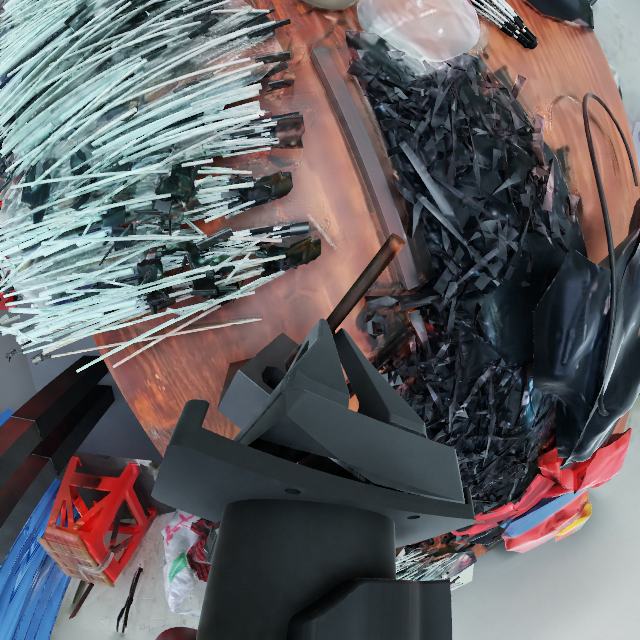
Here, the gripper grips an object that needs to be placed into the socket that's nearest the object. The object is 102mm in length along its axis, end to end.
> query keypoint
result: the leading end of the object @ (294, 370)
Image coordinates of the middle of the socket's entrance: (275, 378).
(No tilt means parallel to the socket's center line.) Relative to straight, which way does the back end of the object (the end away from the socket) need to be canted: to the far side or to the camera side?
Far side

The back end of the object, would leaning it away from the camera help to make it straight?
Yes

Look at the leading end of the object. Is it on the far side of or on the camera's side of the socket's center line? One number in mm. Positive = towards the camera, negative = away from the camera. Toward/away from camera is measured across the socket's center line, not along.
3.8

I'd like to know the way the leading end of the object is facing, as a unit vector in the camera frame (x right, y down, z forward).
[-0.49, 0.65, 0.58]

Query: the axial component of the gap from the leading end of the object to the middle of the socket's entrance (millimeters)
18.0 mm

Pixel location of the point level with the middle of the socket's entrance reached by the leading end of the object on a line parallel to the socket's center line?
(282, 387)

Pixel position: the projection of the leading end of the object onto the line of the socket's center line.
(286, 360)

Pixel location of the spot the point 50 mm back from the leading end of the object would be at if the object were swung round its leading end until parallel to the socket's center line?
(337, 311)

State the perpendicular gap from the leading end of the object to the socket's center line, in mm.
8.4 mm
